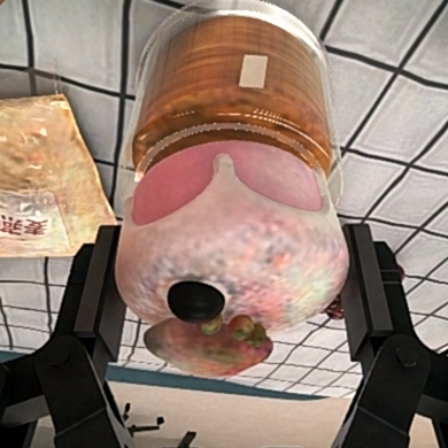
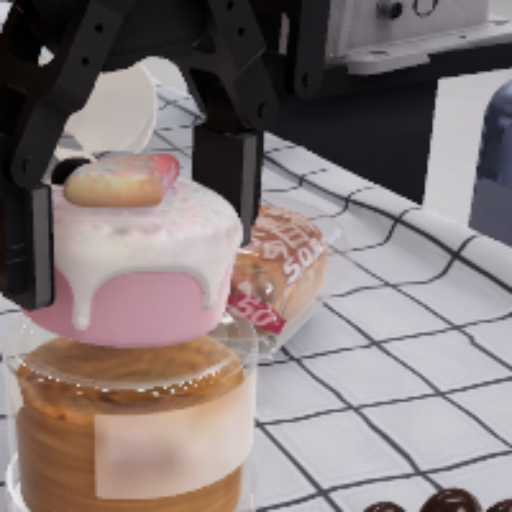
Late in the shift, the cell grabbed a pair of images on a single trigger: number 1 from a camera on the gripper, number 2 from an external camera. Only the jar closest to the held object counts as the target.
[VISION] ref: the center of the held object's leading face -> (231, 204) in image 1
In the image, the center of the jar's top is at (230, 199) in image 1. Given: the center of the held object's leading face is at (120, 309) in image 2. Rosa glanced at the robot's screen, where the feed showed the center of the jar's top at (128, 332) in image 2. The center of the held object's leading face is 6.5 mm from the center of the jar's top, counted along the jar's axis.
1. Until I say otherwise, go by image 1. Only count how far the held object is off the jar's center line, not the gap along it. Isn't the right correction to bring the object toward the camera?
No
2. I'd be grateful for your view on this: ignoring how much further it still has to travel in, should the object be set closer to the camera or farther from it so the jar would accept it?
farther
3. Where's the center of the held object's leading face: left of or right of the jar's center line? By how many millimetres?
right, 0.3 mm
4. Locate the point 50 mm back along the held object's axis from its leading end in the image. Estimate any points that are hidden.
(243, 343)
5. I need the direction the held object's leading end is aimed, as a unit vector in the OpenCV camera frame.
[-0.07, -0.80, 0.59]
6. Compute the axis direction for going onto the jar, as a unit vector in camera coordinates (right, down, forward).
[0.03, -0.80, 0.61]
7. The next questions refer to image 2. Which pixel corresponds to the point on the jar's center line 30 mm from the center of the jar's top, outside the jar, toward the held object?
(127, 244)
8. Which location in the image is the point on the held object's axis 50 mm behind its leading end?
(133, 154)
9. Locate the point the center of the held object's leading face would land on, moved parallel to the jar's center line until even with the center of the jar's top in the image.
(121, 327)
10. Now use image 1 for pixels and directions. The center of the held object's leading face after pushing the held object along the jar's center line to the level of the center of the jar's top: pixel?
(231, 190)
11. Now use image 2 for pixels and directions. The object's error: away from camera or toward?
Away from the camera.
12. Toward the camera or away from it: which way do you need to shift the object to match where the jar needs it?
Toward
